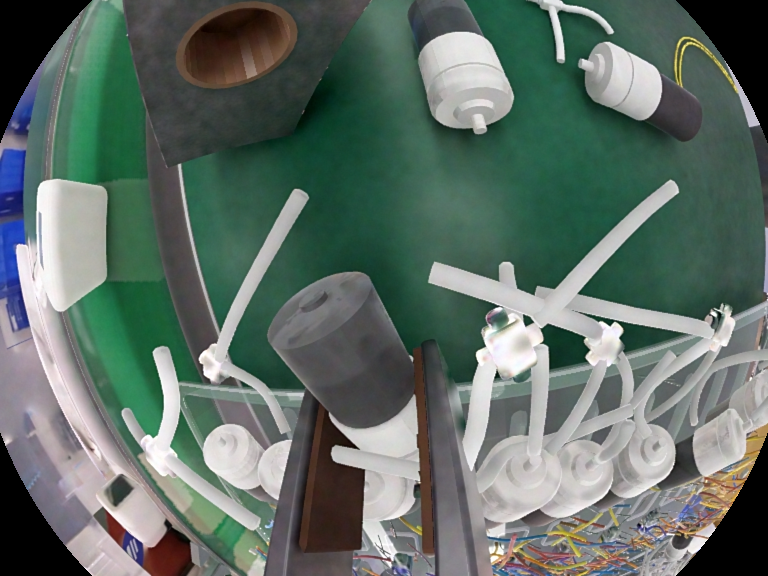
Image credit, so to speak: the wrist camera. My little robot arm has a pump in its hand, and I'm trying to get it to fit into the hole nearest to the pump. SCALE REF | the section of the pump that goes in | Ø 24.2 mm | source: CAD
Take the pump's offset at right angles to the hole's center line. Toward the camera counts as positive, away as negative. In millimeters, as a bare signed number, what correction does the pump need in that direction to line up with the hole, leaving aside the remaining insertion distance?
2.3
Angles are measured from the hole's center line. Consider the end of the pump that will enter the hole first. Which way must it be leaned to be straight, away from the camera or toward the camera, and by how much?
Away from the camera, 16.9°
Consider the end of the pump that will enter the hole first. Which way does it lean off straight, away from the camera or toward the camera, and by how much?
Toward the camera, 16.9°
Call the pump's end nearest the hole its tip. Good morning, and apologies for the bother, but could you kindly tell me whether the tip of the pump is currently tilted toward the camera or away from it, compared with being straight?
Toward
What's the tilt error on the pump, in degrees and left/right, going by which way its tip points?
9.8° left
